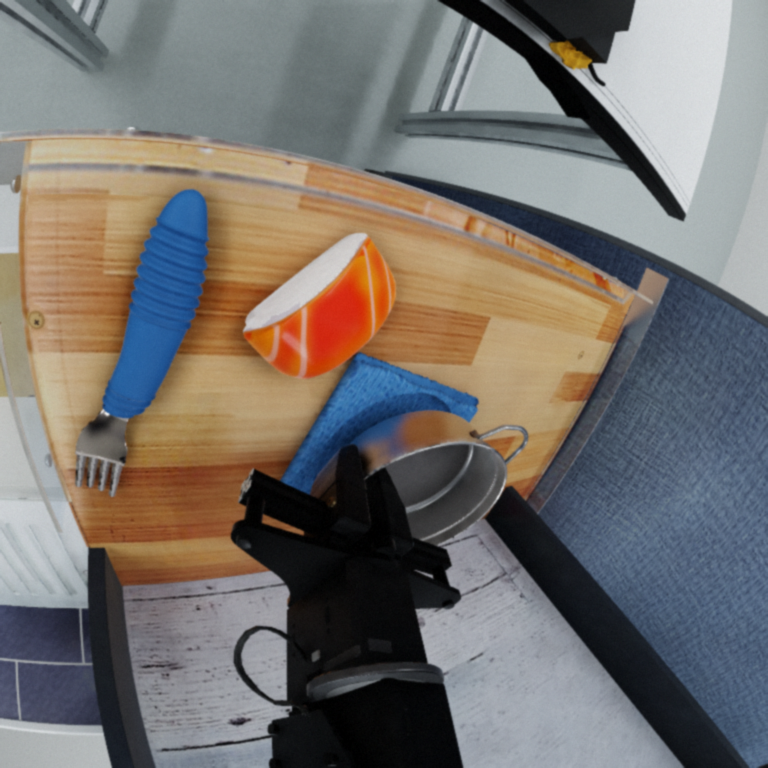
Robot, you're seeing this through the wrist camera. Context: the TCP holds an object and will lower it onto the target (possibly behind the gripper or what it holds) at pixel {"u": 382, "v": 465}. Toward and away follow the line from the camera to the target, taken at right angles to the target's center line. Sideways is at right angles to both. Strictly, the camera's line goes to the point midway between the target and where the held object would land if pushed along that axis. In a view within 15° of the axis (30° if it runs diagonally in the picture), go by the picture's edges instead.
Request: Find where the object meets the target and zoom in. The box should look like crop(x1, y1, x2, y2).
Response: crop(180, 230, 600, 650)
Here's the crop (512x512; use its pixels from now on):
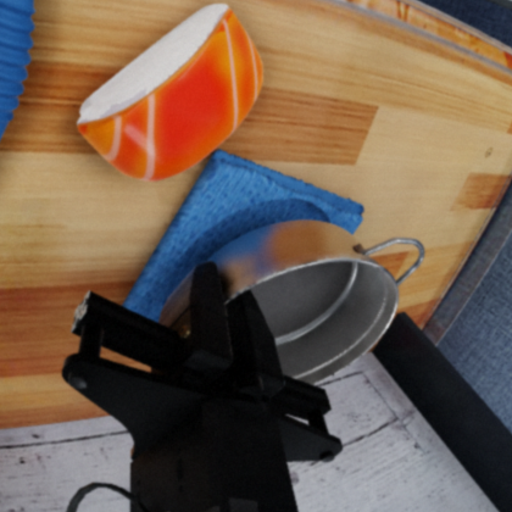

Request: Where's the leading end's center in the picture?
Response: (275, 289)

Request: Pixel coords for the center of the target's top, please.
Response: (246, 286)

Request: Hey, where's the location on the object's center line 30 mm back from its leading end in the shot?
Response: (296, 338)

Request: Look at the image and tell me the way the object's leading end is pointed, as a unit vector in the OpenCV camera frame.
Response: [-0.28, -0.58, 0.77]

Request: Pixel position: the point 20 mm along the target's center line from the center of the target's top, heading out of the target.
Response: (265, 315)

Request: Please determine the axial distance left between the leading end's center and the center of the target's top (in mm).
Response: 11 mm

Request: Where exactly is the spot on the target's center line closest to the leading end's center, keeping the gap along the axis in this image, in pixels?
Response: (256, 301)

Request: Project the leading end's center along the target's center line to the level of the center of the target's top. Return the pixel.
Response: (265, 275)

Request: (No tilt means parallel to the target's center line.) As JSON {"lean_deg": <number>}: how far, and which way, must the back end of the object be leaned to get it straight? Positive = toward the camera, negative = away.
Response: {"lean_deg": -4}

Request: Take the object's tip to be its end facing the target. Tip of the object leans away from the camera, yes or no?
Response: Yes

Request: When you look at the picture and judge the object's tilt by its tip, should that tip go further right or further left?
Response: The tip should go further left.

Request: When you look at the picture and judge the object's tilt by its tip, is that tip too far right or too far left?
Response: The tip is too far right.
